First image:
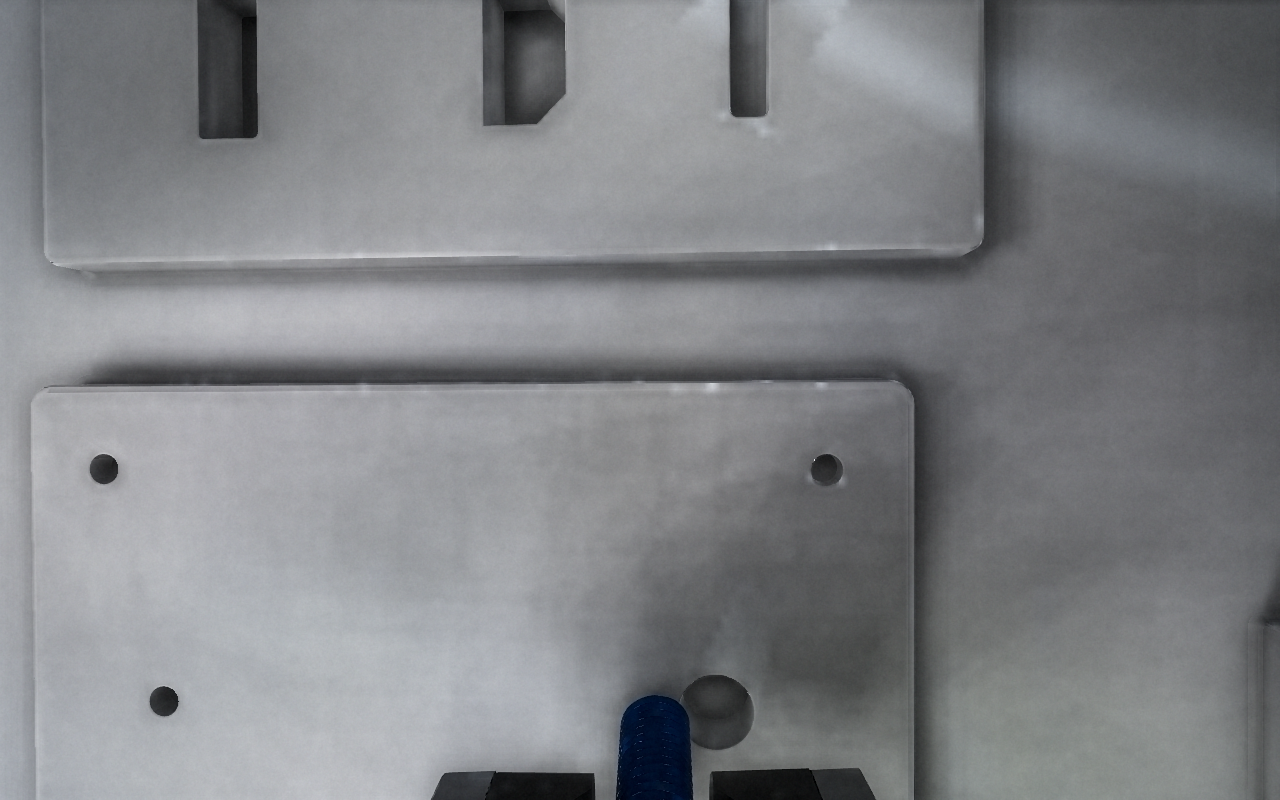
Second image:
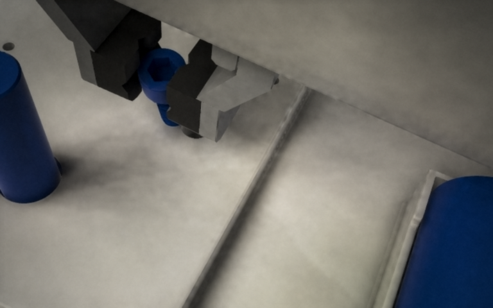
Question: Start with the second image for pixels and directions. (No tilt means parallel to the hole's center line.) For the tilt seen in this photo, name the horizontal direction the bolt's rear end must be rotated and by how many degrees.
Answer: Right, 5°
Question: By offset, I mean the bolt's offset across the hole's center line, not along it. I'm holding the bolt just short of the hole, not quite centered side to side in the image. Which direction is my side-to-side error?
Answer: Leftward.
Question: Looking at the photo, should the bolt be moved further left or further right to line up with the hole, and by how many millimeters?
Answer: Further right, 6.5 mm
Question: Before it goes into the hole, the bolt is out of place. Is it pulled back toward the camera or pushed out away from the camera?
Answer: Pushed out
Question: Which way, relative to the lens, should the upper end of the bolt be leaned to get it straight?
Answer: Away from the lens
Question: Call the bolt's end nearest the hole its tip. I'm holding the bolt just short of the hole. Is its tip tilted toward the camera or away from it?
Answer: Away from the camera.
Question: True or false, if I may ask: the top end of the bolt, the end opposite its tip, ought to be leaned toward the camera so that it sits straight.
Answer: False
